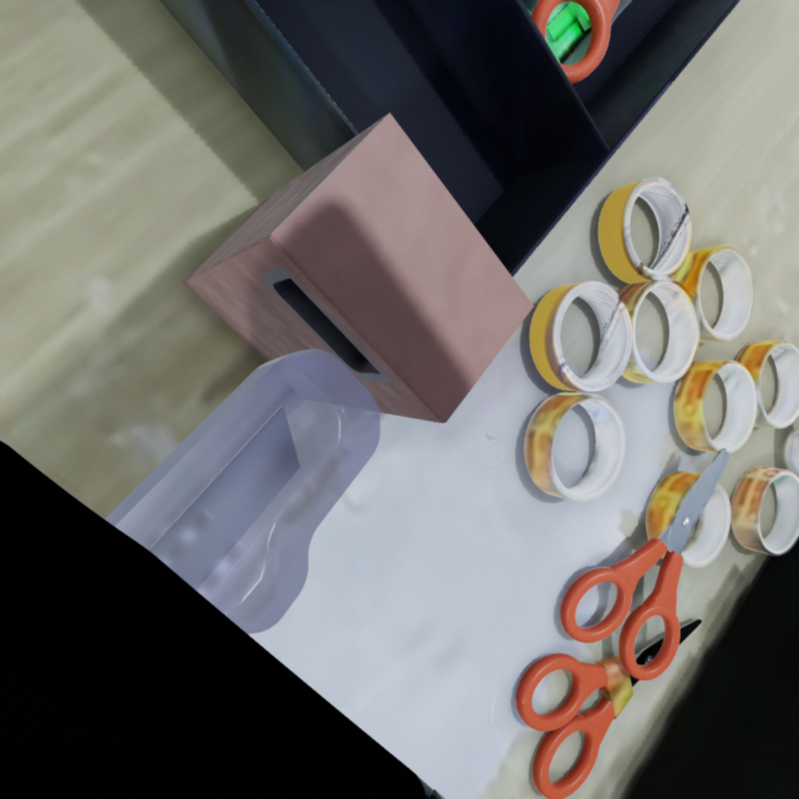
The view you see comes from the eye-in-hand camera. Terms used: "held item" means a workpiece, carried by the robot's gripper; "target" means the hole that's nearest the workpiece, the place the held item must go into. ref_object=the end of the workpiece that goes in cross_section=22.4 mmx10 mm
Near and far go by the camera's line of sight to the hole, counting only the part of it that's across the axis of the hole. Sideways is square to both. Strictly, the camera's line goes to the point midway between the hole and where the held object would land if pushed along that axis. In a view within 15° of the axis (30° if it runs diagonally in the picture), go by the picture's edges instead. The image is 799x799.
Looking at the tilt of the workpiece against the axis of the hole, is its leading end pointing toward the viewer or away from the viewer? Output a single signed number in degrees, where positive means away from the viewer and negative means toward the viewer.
13
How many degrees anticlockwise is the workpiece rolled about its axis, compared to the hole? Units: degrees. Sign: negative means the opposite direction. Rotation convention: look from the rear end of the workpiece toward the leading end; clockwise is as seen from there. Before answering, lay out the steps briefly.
Across its leading end, its midline runs from [314, 349] to [368, 412]
Matched to the hole, that would run from [315, 349] to [367, 412]
So it's rolled about 1° anticlockwise
So: 1
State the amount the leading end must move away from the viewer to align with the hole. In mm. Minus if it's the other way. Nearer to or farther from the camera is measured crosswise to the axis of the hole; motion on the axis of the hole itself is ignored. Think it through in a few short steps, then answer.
Leading end at [342, 382], hole at [325, 329]
Gap along the axis ≈ 6.6 mm
Pushed straight in, it lands at [365, 353]
Its miss has a component of 8.1 px toward the viewer
Scale that way ≈ 1.74 px/mm
Offset = 8.1 / 1.74 = 4.7 mm
So: 4.7
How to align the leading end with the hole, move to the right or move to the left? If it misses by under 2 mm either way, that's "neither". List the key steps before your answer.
Leading end at [342, 382], hole at [325, 329]
Gap along the axis ≈ 6.6 mm
Pushed straight in, it lands at [365, 353]
Its miss has a component of 46.9 px to the right
Scale that way ≈ 5.74 px/mm
Offset = 46.9 / 5.74 = 8.2 mm
So: Left
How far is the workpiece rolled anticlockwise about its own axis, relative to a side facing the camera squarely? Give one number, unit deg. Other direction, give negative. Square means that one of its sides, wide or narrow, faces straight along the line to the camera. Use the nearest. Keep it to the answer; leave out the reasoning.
-19
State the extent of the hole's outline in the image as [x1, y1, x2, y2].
[269, 278, 380, 373]
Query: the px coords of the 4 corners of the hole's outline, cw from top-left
[269, 284], [290, 278], [380, 373], [354, 372]
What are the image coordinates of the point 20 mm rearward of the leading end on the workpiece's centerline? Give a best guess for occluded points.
[266, 468]
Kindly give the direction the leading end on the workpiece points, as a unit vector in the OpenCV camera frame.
[0.53, -0.68, 0.50]
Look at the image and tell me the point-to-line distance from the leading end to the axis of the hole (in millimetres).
9.4
